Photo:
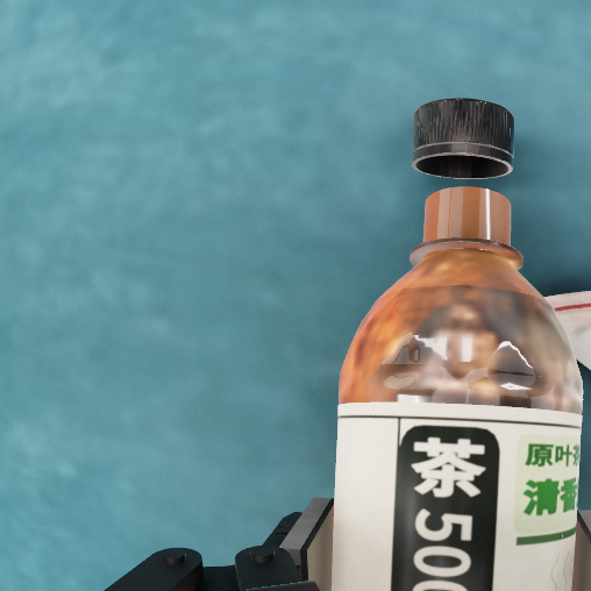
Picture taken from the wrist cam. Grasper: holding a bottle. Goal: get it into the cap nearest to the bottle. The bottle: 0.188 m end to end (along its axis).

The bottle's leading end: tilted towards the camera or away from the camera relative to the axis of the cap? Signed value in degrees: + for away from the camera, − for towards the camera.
14
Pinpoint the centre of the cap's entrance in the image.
(462, 167)
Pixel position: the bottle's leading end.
(468, 205)
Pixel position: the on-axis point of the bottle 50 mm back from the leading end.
(461, 374)
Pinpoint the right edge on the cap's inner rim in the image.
(509, 170)
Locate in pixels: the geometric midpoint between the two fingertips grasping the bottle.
(453, 538)
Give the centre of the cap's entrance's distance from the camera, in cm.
16.6 cm
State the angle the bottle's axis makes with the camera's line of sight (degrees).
65°
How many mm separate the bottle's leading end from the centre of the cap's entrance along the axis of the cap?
11.4 mm
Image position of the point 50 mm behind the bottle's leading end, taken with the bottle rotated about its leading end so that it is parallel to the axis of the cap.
(460, 374)
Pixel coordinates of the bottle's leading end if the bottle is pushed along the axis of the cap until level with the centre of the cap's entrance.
(469, 168)
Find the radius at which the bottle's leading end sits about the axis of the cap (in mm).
2.2 mm
